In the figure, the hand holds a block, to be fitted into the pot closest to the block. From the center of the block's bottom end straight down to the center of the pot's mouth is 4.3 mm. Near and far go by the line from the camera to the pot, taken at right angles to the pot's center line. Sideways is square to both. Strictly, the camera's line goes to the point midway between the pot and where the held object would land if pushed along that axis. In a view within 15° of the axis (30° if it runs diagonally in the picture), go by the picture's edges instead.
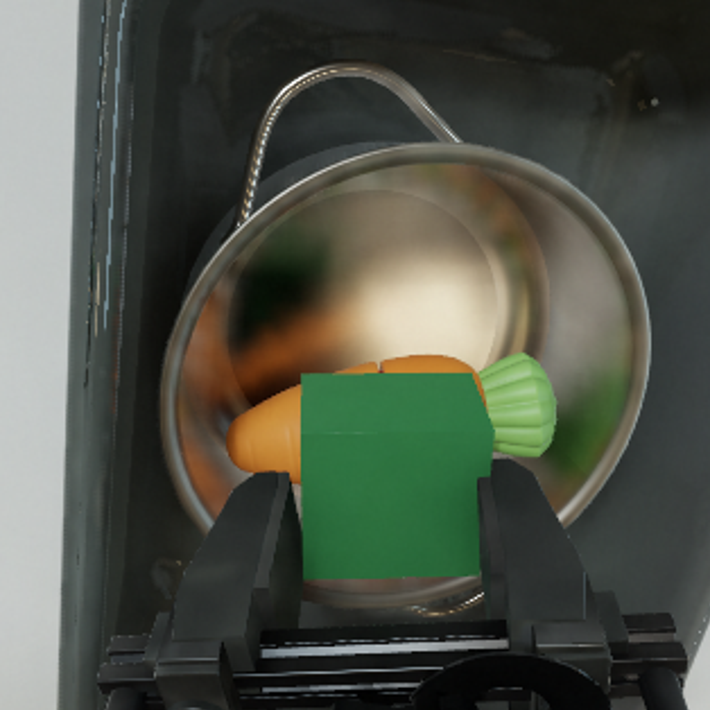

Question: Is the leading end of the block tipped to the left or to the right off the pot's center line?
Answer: Right

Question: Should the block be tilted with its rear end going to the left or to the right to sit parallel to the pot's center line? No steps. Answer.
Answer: Right

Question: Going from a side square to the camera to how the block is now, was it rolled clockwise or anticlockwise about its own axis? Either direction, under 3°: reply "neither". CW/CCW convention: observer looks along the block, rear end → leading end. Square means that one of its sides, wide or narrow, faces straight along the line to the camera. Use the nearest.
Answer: Clockwise

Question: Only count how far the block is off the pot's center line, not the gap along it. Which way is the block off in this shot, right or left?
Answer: It's off to the left.

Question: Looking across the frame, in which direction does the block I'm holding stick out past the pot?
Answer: To the left.

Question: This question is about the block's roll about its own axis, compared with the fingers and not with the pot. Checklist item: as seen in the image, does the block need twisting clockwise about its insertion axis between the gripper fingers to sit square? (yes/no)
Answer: No

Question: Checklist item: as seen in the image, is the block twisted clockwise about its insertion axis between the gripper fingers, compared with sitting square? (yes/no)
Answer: Yes

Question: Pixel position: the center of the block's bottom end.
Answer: (384, 442)

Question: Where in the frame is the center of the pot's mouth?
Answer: (420, 405)

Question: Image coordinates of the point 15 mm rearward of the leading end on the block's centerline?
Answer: (390, 478)

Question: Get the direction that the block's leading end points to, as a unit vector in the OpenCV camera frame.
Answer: [-0.05, -0.45, 0.89]

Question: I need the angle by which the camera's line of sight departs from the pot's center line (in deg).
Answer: 32°

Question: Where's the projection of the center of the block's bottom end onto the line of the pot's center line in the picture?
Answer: (426, 413)

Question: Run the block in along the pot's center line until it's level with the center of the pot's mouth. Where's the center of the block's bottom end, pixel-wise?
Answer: (379, 434)

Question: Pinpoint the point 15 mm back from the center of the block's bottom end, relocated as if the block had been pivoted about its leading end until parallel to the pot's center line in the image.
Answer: (402, 475)
